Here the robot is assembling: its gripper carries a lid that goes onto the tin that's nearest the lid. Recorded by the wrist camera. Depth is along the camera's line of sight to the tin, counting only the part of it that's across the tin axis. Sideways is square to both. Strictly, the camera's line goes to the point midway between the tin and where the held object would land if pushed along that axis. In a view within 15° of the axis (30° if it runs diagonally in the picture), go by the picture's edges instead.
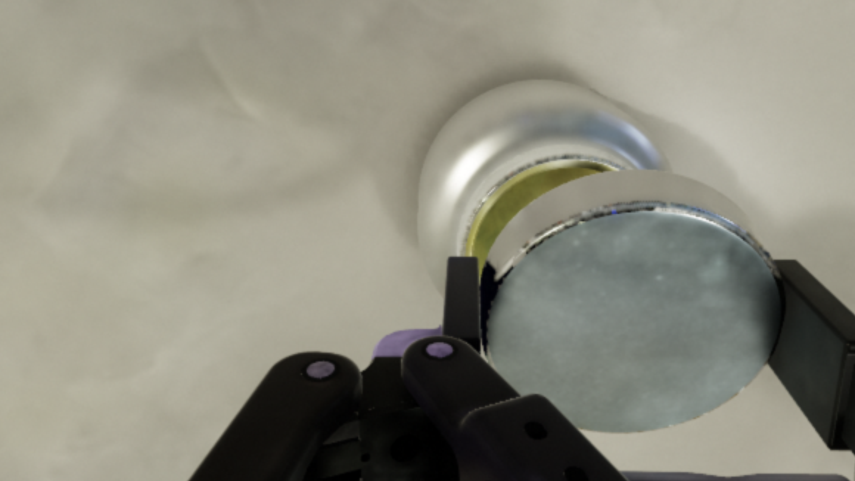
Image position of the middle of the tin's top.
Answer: (567, 258)
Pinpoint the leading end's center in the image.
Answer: (621, 290)
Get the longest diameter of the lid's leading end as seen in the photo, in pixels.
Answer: 288 px
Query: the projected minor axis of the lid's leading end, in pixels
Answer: 221 px
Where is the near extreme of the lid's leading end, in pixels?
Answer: (558, 184)
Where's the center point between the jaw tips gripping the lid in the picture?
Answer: (617, 288)
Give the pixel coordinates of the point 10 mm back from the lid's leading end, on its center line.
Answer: (629, 321)
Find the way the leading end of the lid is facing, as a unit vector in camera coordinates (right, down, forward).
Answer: [0.02, -0.49, 0.87]
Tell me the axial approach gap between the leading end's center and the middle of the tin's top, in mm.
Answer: 35.6 mm
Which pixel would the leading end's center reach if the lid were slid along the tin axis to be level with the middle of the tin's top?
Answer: (586, 233)
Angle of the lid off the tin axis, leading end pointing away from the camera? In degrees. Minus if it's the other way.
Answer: -10
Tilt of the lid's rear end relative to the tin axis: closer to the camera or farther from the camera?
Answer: Farther
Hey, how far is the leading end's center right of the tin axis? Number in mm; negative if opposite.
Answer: +7.8
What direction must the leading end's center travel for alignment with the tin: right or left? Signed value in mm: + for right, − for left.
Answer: -7.8
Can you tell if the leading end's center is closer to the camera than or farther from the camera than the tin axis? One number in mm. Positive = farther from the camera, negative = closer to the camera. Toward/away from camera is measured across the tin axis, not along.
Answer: -3.9
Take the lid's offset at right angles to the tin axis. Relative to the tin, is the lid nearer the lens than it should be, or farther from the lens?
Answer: Nearer
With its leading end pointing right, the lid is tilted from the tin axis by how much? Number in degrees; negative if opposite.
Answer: +11
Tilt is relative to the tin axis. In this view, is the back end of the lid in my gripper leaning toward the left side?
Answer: Yes
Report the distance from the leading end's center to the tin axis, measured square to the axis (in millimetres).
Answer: 8.7 mm
